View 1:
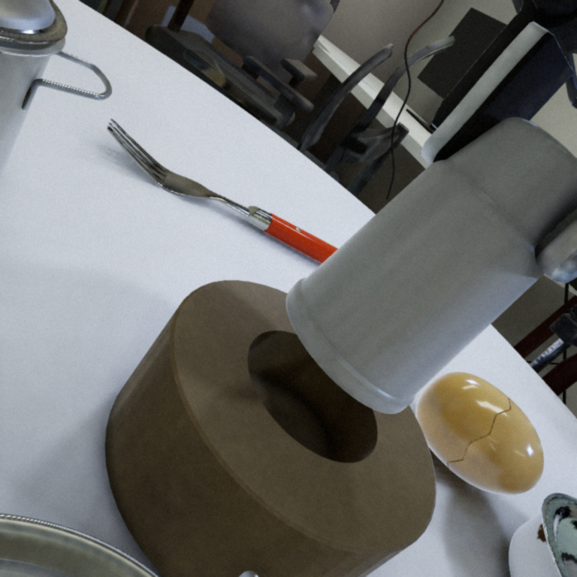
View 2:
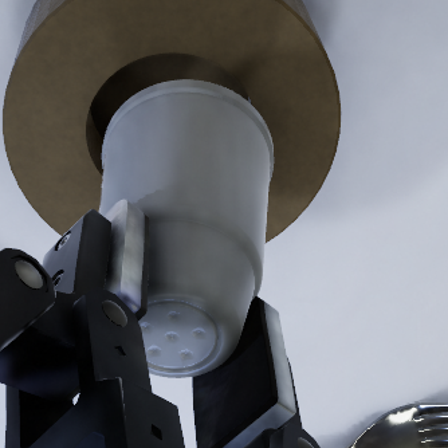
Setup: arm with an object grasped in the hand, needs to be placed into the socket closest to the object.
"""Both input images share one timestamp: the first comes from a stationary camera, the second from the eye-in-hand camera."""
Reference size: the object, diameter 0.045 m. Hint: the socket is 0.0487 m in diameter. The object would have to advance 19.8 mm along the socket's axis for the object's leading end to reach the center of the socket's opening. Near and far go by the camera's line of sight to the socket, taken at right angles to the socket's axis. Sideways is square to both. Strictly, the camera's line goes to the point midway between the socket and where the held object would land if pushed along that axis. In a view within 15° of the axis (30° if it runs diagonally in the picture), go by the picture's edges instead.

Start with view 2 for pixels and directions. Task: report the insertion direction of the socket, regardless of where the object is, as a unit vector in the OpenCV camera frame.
[0.02, -0.51, 0.86]
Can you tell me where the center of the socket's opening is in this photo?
(170, 133)
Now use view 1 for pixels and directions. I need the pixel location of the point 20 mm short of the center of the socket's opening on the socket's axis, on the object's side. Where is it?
(356, 348)
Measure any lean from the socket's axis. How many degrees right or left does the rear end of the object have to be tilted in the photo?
3° left.
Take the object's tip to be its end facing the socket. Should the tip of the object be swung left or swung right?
It should be swung right.
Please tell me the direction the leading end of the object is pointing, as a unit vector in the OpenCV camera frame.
[-0.65, 0.68, 0.34]
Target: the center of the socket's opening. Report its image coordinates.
(315, 390)
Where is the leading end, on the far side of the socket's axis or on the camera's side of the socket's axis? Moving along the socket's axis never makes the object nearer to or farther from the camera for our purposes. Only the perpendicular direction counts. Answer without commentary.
Camera's side
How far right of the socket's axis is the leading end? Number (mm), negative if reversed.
-2
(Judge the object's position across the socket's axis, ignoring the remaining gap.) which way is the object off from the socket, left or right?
left
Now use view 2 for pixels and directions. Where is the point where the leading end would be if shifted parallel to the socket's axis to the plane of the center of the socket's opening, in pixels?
(184, 120)
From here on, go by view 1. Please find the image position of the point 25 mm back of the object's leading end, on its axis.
(409, 288)
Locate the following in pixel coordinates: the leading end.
(344, 348)
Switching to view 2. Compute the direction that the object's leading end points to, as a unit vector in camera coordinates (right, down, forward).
[0.11, -0.59, 0.80]
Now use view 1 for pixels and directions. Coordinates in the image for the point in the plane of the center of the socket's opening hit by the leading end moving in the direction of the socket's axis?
(303, 391)
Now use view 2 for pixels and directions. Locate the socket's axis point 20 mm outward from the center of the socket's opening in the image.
(172, 166)
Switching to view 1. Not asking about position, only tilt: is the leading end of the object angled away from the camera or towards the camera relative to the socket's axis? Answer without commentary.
Towards
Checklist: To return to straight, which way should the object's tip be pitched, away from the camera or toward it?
The tip should be pitched 7° away from the camera.
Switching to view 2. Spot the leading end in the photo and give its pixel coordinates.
(187, 152)
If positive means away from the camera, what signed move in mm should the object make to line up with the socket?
+4 mm
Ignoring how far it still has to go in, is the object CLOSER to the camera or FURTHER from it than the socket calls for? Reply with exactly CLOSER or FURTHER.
CLOSER
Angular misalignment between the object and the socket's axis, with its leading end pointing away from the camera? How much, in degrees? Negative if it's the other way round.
-5
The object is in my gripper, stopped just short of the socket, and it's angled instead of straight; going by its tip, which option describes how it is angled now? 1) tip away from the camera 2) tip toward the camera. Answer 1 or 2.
2
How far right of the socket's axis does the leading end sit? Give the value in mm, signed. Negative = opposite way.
4
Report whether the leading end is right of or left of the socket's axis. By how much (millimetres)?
4 mm right
